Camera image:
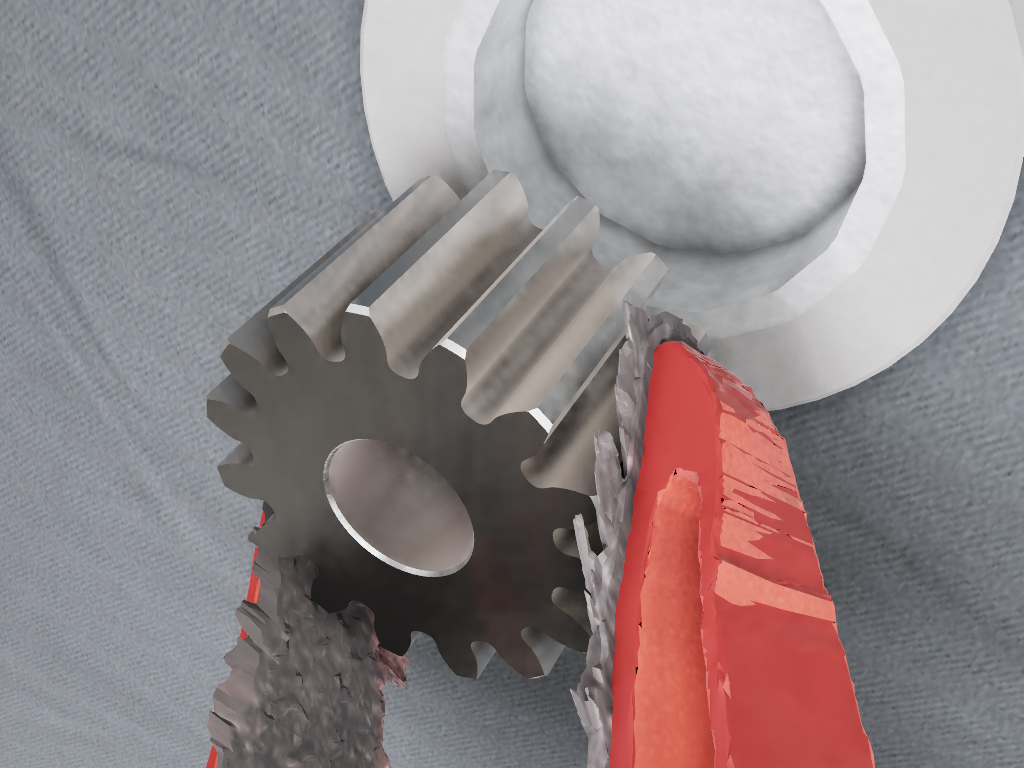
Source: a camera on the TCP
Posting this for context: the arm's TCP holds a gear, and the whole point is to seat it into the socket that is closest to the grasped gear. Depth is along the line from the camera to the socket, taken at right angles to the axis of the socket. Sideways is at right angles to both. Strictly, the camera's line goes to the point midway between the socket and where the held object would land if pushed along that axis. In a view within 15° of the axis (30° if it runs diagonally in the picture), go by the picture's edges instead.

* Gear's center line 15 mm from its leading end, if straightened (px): [463, 436]
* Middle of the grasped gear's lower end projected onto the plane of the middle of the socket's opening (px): [598, 259]
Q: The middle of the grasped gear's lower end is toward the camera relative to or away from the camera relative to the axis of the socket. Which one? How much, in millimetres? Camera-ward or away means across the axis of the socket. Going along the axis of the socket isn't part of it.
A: 17.7 mm away
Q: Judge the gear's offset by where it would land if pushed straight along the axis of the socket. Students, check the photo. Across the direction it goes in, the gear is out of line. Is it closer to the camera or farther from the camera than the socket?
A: Farther
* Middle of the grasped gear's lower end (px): [525, 355]
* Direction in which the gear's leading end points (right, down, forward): [0.45, -0.55, 0.70]
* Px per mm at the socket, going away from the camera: 8.4
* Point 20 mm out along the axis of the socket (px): [593, 210]
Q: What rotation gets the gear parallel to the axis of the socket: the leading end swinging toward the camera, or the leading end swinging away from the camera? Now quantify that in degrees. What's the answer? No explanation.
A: 4 degrees away
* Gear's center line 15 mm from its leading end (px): [454, 440]
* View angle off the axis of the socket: 28 degrees
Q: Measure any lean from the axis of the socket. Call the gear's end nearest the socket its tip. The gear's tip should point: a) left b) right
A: a
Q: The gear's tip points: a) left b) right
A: b
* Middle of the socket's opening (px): [657, 131]
